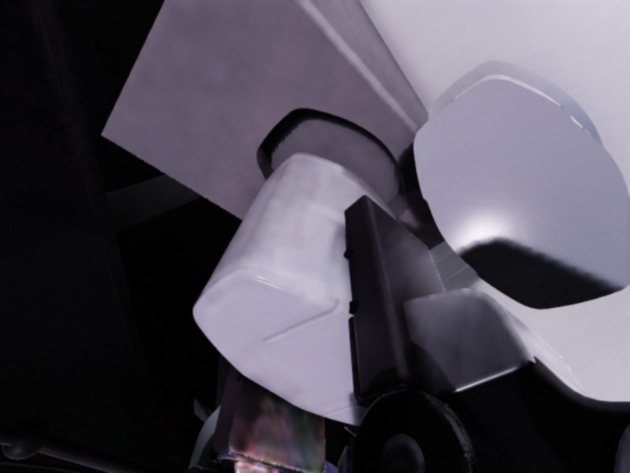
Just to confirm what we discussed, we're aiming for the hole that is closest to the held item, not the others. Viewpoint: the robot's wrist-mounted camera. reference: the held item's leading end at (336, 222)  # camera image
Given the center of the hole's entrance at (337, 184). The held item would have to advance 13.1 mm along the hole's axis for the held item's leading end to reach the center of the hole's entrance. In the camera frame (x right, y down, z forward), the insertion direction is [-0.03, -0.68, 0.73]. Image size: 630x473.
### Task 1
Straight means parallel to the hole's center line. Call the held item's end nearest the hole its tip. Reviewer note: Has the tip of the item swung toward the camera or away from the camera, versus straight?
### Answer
The tip has swung 9° away from the camera.
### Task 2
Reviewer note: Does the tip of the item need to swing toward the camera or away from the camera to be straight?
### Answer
The tip needs to swing 9° toward the camera.
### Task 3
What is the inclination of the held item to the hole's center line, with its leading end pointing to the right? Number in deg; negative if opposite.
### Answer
9
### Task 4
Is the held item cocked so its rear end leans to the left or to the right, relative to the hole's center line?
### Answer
left
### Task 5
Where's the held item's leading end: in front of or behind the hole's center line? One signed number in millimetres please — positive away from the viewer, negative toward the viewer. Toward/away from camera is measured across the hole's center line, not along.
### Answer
4.3
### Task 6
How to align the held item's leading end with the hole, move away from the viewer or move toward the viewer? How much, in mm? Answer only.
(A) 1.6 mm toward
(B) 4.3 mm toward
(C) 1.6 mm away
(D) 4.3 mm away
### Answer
B
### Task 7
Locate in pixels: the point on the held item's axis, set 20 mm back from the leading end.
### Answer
(329, 267)
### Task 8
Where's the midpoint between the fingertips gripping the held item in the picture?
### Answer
(332, 269)
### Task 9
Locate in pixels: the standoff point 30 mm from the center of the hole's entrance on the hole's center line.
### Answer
(348, 253)
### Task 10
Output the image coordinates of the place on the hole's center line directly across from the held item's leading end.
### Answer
(341, 210)
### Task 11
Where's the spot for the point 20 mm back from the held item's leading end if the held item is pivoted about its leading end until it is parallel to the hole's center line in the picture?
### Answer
(343, 275)
